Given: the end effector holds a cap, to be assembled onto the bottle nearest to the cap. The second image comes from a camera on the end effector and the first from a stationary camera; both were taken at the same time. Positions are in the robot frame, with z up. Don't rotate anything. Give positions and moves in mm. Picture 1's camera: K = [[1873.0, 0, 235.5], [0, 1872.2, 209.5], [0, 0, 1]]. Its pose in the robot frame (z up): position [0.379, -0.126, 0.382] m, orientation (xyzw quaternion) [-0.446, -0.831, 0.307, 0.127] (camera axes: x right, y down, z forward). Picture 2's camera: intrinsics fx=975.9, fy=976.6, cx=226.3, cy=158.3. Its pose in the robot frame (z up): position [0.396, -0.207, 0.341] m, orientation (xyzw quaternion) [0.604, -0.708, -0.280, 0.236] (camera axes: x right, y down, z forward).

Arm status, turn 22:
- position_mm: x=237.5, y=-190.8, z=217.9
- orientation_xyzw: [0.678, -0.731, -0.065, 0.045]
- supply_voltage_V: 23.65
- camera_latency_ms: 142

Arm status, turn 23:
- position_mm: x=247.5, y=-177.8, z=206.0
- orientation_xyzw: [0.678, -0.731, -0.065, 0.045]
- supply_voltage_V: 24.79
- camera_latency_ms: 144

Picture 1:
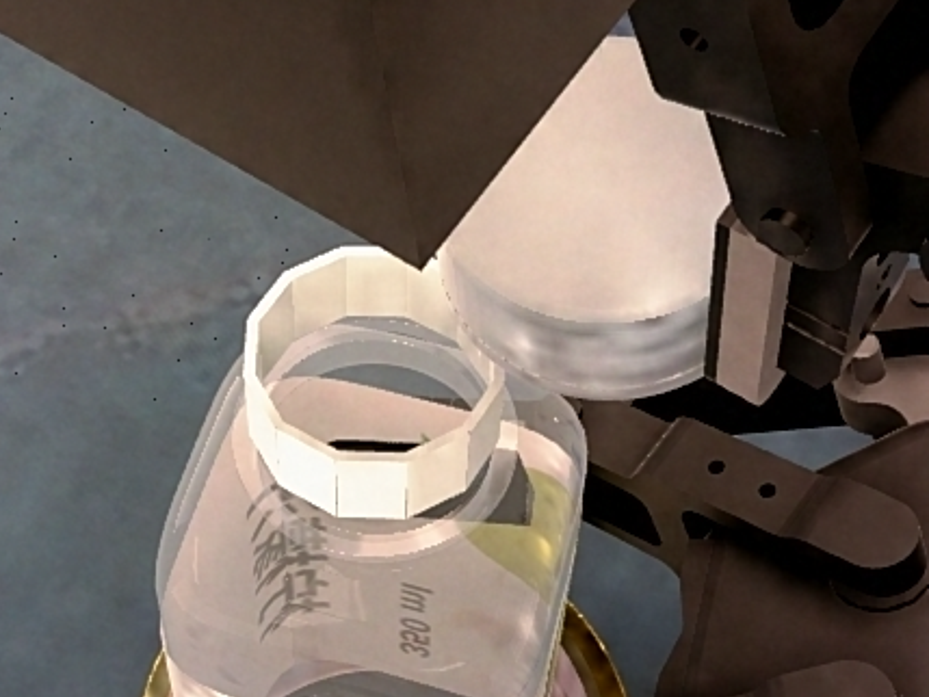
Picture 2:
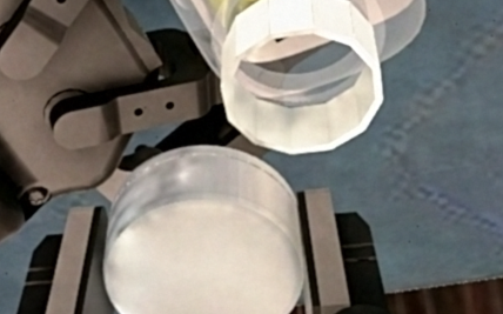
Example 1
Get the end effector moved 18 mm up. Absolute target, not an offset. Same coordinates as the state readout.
x=247.5, y=-177.8, z=224.0
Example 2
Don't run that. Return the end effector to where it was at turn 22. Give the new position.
x=237.5, y=-190.8, z=217.9
